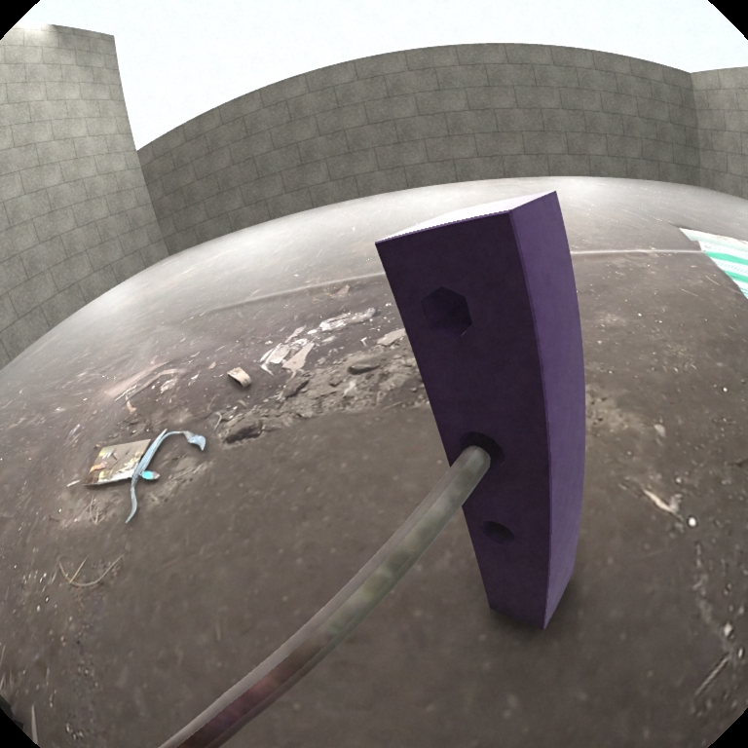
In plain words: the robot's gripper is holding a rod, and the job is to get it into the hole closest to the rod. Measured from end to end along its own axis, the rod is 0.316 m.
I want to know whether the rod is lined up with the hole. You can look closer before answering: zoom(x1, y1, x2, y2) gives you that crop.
zoom(420, 410, 520, 510)
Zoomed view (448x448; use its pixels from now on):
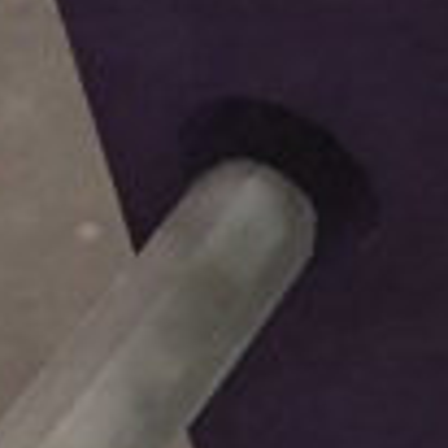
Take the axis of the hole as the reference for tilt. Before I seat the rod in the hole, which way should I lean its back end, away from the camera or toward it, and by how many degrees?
Toward the camera, by 4 degrees.
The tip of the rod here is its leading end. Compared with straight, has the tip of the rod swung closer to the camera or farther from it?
closer
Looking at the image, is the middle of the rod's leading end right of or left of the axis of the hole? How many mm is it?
0.0 mm
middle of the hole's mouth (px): [276, 184]
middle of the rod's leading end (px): [272, 190]
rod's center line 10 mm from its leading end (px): [176, 323]
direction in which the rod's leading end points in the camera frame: [0.65, -0.56, 0.51]
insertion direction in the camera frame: [0.64, -0.52, 0.57]
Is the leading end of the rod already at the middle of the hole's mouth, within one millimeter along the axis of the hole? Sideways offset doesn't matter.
yes
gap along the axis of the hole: 0.6 mm
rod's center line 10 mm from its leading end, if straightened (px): [180, 319]
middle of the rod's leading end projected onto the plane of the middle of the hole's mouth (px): [277, 182]
